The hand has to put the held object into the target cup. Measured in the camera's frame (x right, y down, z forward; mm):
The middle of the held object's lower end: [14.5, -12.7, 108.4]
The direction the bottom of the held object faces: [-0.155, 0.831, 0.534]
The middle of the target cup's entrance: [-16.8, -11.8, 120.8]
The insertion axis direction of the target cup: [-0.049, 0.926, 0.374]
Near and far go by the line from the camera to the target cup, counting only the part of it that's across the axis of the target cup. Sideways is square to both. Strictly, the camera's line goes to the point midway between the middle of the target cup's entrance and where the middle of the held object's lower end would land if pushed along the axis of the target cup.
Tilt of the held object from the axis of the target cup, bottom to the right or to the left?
left
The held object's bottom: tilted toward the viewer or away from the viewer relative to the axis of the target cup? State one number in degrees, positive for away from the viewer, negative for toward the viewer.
11
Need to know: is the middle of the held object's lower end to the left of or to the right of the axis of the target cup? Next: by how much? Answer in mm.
31.1 mm right
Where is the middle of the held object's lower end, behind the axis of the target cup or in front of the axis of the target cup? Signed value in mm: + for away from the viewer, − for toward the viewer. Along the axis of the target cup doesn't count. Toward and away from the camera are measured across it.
-11.0
